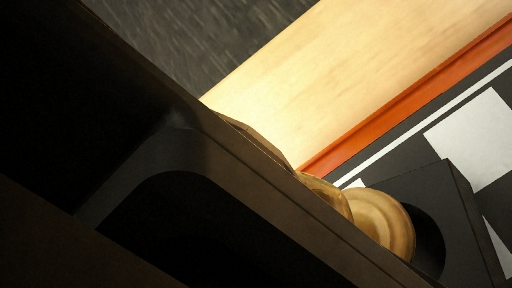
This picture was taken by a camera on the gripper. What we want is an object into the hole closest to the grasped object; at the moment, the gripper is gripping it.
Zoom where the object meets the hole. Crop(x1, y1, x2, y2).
crop(290, 78, 500, 288)
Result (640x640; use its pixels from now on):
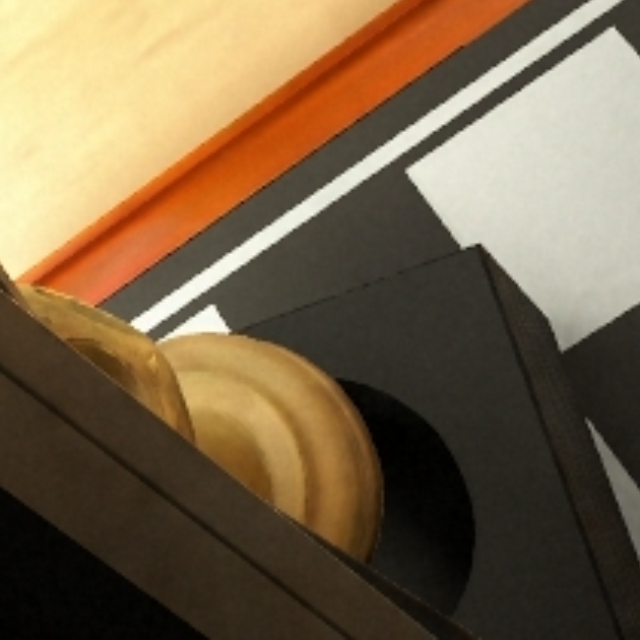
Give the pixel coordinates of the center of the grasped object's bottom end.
(230, 493)
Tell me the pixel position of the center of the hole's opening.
(316, 528)
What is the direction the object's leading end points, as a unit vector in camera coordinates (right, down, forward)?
[0.53, 0.21, 0.82]
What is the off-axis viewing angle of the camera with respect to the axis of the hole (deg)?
19°
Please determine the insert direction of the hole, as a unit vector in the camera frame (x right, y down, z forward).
[0.52, 0.28, 0.81]
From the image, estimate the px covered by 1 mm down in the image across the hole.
7.5
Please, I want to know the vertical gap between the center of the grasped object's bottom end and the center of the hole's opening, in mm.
33.1 mm
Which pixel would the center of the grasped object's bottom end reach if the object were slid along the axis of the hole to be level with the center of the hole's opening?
(317, 527)
